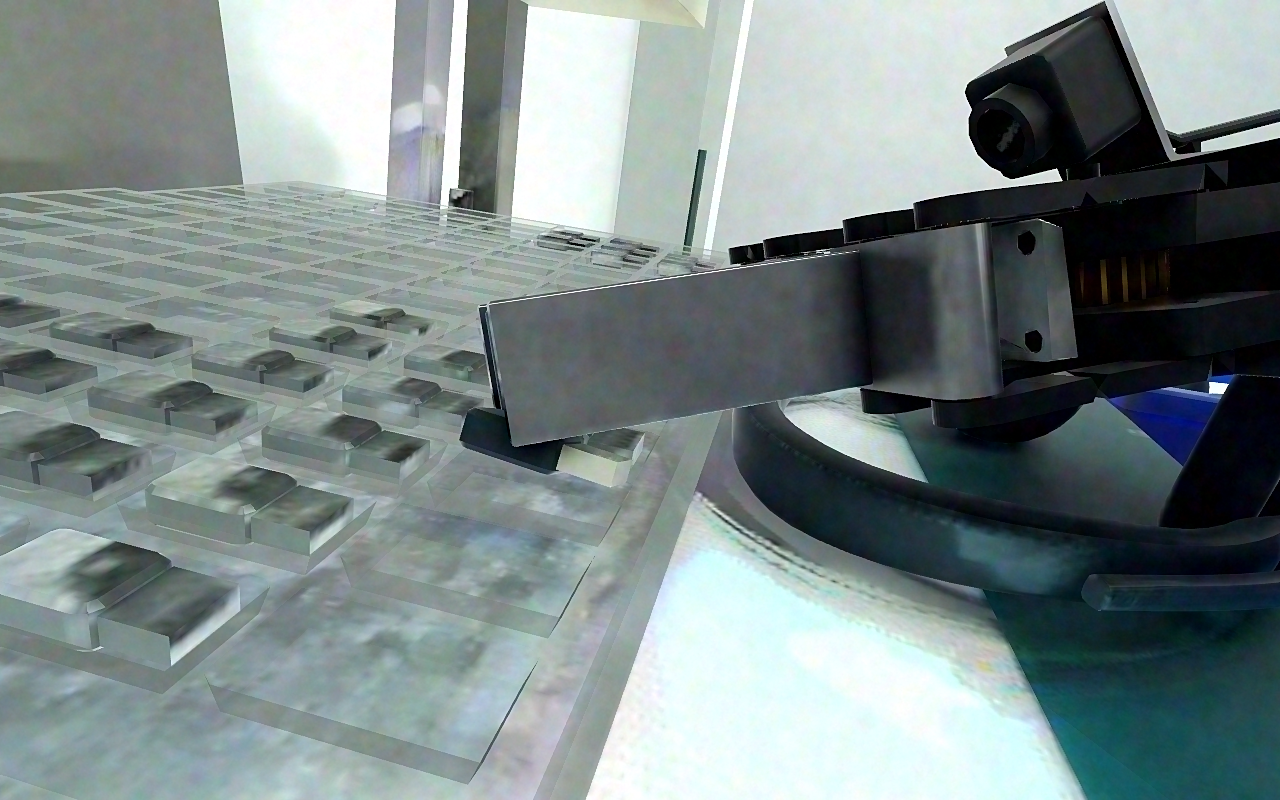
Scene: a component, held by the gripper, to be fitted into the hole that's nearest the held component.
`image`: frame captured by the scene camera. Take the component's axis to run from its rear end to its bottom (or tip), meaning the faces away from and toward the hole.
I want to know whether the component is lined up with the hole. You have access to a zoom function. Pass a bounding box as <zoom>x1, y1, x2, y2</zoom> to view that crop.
<zoom>350, 320, 780, 750</zoom>
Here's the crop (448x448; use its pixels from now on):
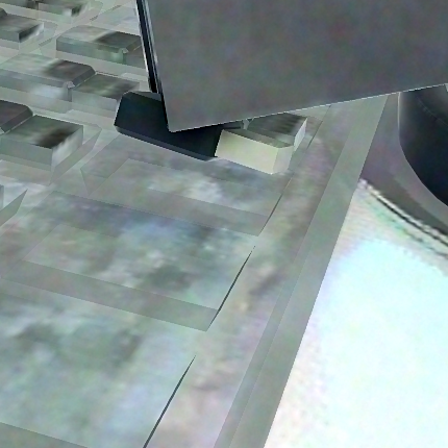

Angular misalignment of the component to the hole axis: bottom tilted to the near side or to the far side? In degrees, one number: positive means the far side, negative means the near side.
-17

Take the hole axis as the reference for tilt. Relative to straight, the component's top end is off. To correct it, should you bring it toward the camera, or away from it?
toward

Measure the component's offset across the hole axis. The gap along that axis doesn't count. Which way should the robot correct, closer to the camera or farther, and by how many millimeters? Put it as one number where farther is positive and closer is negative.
+4.0 mm

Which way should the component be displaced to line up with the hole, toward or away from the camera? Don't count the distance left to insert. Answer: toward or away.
away

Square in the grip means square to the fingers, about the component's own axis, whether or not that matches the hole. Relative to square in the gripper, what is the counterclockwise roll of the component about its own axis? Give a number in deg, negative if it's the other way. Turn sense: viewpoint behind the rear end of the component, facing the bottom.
-29

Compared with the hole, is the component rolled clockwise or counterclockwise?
Clockwise

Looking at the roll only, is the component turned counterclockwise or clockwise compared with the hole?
Clockwise

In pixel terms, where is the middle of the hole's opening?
(191, 170)

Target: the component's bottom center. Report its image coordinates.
(199, 153)

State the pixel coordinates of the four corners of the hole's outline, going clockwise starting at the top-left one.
(76, 171), (124, 130), (296, 169), (270, 216)

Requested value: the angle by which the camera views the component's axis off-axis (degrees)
82

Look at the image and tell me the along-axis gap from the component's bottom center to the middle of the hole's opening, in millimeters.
5.3

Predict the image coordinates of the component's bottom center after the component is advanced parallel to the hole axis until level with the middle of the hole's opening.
(196, 181)

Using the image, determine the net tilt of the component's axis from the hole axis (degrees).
20
